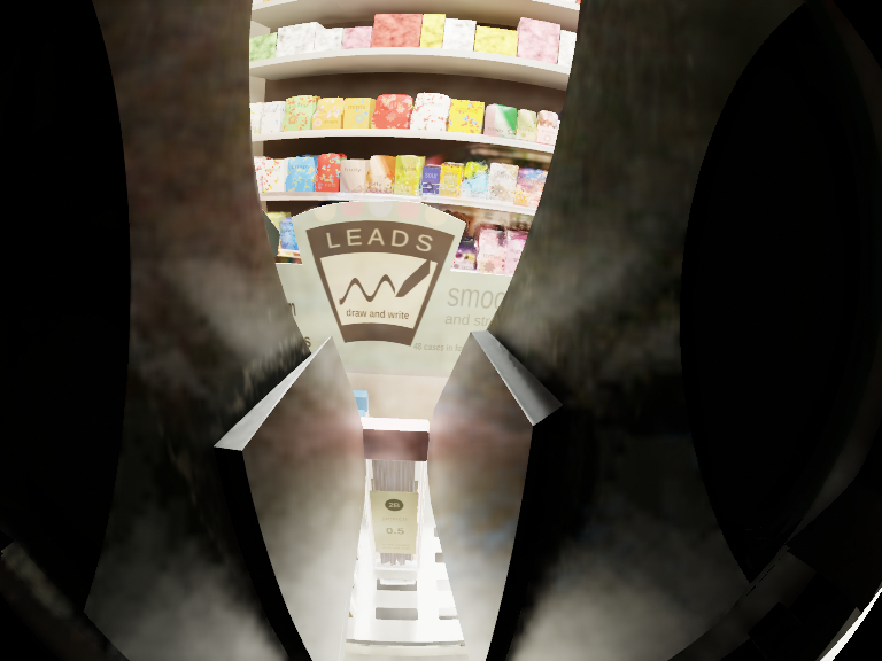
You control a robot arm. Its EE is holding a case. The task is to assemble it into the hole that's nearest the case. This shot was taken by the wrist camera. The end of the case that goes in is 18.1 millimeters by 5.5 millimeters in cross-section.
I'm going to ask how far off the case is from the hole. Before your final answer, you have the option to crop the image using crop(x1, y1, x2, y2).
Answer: crop(300, 440, 500, 640)
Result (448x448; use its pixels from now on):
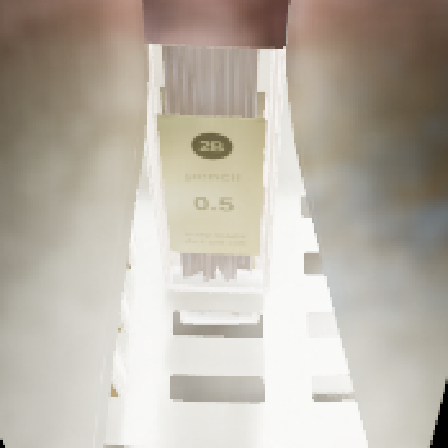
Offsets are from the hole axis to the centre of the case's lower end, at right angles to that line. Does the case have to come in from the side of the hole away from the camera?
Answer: Yes
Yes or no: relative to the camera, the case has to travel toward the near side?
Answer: Yes
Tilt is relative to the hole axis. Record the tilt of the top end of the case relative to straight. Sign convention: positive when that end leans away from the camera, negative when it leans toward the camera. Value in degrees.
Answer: 7.2°
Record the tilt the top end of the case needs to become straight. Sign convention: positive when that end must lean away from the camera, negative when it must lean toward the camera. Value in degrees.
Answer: -7.2°
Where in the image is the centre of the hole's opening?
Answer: x=217, y=324
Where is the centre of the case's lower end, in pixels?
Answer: x=217, y=281
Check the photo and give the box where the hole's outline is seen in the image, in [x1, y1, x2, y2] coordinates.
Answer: [171, 310, 263, 338]
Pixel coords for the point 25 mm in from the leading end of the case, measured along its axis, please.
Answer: x=214, y=206
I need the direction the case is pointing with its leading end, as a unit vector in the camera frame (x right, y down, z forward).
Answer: [-0.07, 0.92, 0.39]
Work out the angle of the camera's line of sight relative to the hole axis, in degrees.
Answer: 18.3
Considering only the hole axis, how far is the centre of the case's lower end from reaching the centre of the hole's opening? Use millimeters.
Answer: 20 mm
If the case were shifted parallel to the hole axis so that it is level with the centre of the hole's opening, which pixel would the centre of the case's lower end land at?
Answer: x=218, y=316
